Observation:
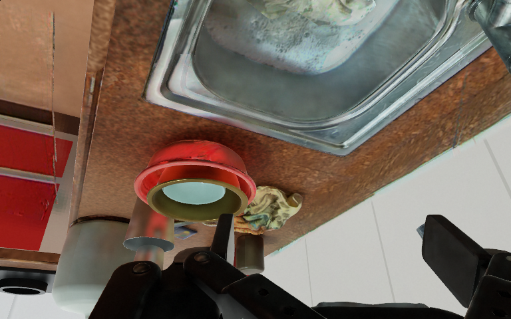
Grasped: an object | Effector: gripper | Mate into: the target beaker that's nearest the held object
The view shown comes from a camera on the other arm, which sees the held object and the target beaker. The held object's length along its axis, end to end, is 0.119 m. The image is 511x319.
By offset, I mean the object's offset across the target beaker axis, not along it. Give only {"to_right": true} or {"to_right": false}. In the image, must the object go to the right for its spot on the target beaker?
{"to_right": false}
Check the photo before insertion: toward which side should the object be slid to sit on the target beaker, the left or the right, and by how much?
The left, 5 mm
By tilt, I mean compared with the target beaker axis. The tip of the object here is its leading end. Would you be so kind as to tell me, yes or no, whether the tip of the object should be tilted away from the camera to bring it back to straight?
No
